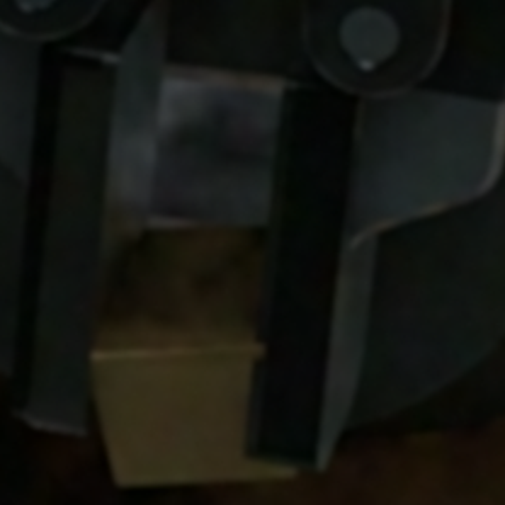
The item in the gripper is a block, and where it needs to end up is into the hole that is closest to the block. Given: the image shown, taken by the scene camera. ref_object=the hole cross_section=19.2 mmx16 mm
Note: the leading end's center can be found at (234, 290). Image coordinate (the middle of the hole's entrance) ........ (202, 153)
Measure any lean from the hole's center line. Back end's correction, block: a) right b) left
a
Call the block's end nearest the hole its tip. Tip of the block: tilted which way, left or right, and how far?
6° to the right
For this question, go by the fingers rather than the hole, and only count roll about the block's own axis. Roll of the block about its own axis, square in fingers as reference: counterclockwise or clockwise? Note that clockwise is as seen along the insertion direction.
counterclockwise
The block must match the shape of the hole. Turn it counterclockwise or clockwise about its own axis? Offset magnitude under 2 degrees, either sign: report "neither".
clockwise
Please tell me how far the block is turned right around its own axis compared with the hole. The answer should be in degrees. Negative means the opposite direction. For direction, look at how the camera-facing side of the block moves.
-14
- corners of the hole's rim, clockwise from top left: (104, 71), (308, 95), (299, 233), (100, 209)
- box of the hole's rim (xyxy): [100, 71, 308, 233]
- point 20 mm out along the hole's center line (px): (171, 277)
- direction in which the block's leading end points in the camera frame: [0.23, -0.59, 0.77]
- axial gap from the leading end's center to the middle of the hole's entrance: 20.6 mm
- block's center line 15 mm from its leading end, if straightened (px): (210, 389)
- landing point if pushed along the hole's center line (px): (264, 162)
